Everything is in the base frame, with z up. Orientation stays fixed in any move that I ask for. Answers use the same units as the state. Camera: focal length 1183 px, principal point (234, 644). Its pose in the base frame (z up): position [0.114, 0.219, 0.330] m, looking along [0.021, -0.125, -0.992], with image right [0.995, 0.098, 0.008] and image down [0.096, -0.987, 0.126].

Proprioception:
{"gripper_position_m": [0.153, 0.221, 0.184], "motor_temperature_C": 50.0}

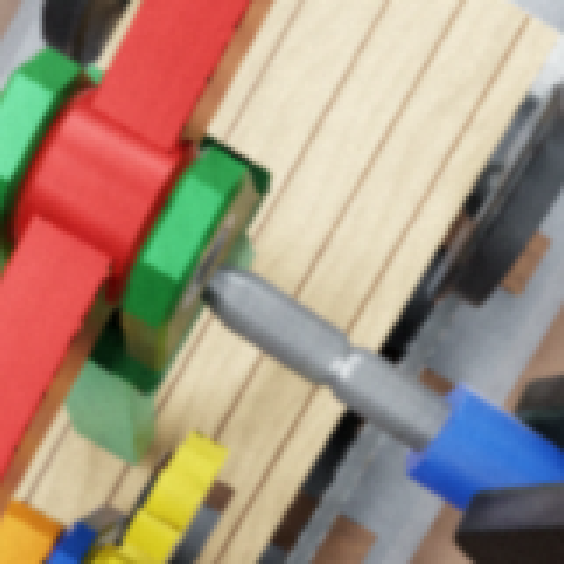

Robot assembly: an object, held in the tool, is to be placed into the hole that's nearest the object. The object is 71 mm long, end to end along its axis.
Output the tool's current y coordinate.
0.221 m
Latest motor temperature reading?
50.0 C
